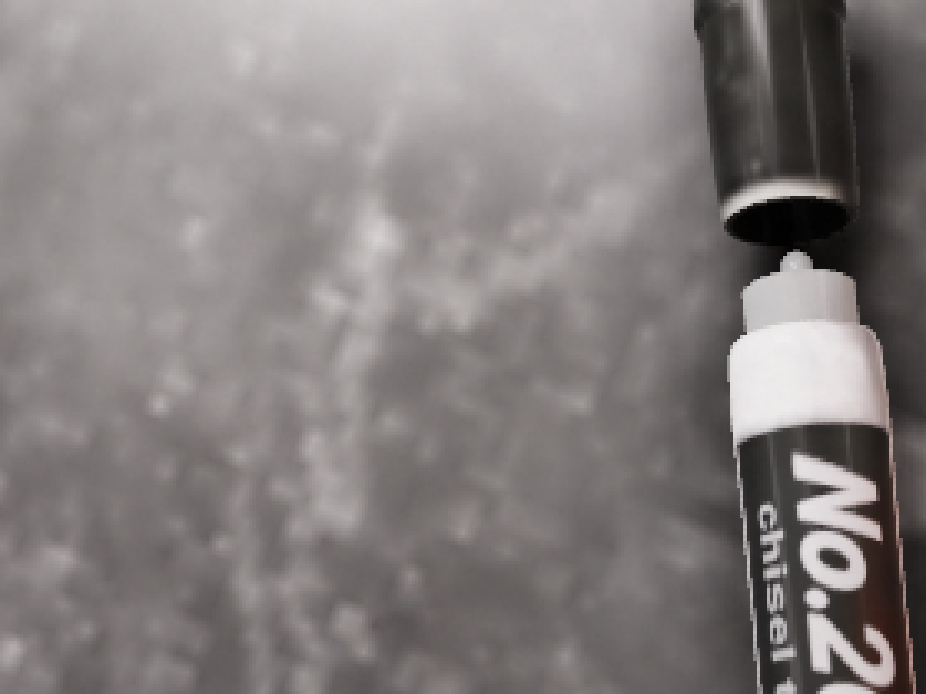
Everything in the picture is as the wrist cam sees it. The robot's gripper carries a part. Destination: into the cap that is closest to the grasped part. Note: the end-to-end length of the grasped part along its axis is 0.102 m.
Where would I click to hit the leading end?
[795, 252]

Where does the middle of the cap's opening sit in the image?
[790, 222]

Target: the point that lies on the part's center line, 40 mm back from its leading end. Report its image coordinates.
[829, 611]

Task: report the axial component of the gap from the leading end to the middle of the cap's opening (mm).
4 mm

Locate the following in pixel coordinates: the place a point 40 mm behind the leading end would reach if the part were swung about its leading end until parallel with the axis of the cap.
[830, 613]

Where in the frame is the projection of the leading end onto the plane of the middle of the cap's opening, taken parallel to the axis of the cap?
[791, 216]

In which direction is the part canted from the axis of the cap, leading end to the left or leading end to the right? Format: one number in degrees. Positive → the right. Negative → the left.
0

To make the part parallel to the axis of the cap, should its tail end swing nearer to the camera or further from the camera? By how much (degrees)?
further, 1 deg
